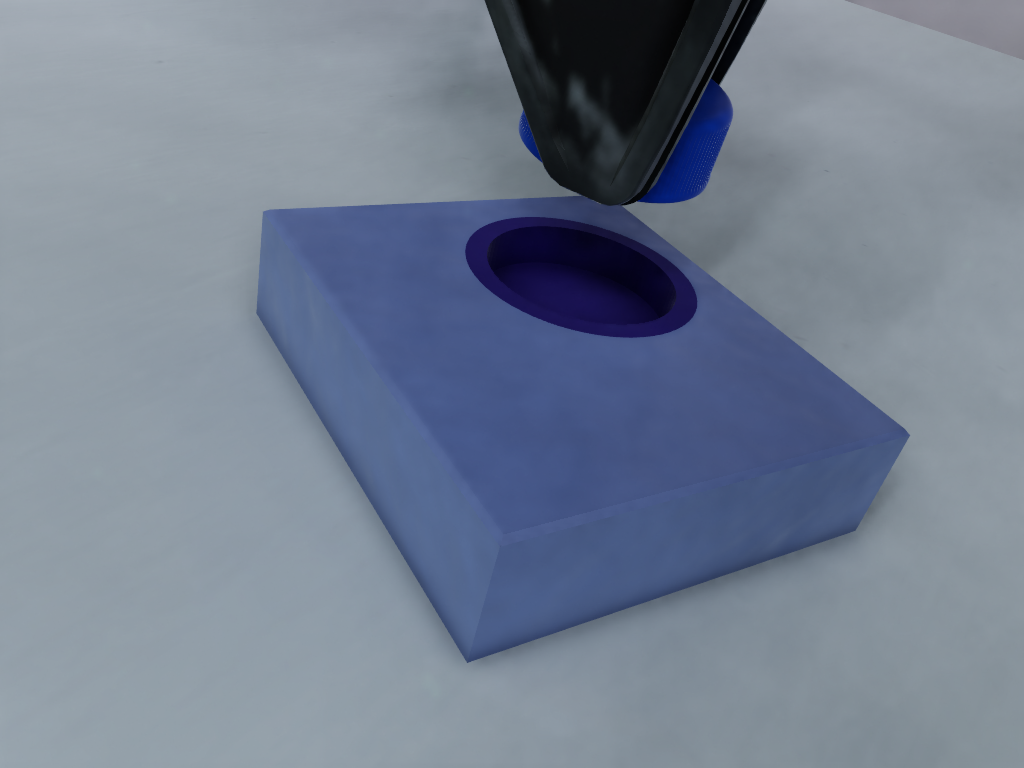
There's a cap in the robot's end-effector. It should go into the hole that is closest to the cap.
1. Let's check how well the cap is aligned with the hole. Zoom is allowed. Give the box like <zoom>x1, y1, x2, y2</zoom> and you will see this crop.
<zoom>360, 30, 760, 430</zoom>
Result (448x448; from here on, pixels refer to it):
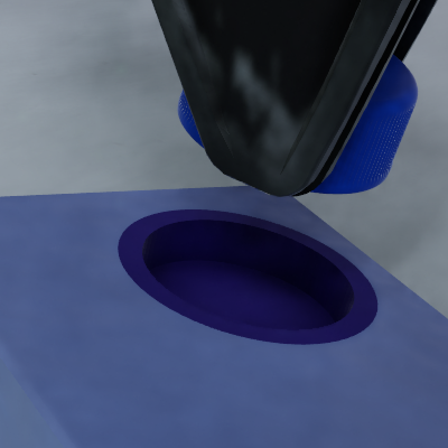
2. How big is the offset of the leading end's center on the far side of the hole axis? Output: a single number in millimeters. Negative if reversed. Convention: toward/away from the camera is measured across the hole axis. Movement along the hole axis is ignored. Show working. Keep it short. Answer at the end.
Leading end at (284, 135), hole at (248, 270)
Gap along the axis ≈ 22.6 mm
Pushed straight in, it lands at (243, 277)
Its miss has a component of 7.9 px closer to the camera
Scale that way ≈ 2.93 px/mm
Offset = 7.9 / 2.93 = 2.7 mm
Answer: -2.7
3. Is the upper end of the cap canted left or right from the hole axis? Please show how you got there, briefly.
Leading end at (284, 135)
10 mm back along its center line: (307, 67)
If it were straight, that would be at (304, 64)
The difference has a component of 3.8 px right
At about 7.53 px/mm, that's 3.8 / 7.53 = 0.5 mm
Its upper end leans asin(0.5 / 10) = 3° that way, so its leading end points left
Answer: Right
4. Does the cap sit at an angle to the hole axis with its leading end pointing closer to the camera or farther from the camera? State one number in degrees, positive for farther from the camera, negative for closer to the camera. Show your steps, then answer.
If it were straight, the cap would be seen about 71° from end-on
It's seen about 67° from end-on
Its upper end leans 71 - 67 = 4° closer to the camera, so its leading end points farther from the camera
Answer: 4
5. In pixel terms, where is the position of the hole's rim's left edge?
(144, 241)
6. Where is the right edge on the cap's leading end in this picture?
(389, 170)
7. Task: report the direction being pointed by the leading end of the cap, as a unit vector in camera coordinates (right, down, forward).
[-0.24, 0.74, 0.62]
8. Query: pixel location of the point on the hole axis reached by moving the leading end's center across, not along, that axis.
(288, 130)
